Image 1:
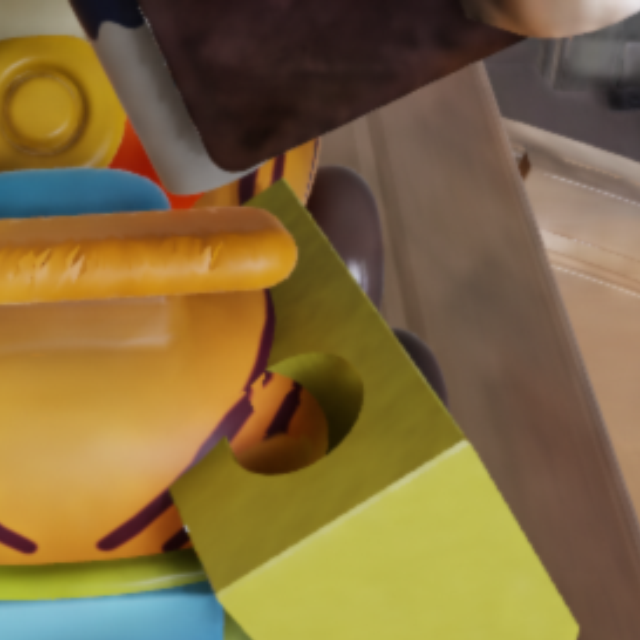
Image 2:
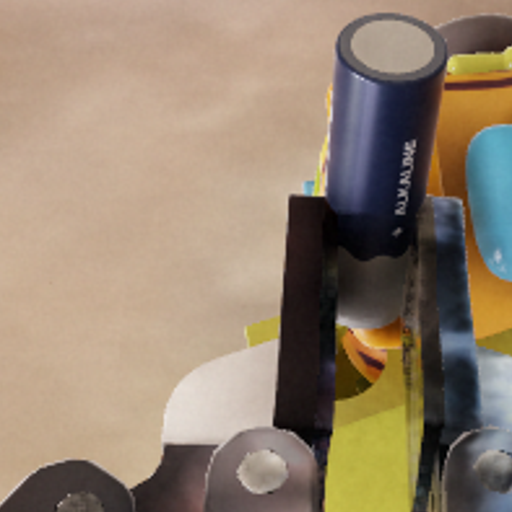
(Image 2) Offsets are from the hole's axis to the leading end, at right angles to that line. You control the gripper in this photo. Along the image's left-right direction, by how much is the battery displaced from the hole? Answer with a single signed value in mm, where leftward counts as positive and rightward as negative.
-7 mm
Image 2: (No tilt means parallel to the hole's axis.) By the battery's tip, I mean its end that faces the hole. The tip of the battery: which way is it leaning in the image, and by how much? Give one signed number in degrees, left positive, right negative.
16°
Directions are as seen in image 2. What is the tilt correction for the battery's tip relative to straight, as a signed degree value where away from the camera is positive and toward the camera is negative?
-8°
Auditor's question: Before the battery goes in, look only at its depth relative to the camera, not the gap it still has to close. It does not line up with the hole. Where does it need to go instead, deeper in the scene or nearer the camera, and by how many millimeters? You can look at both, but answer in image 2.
Deeper in the scene, 9 mm
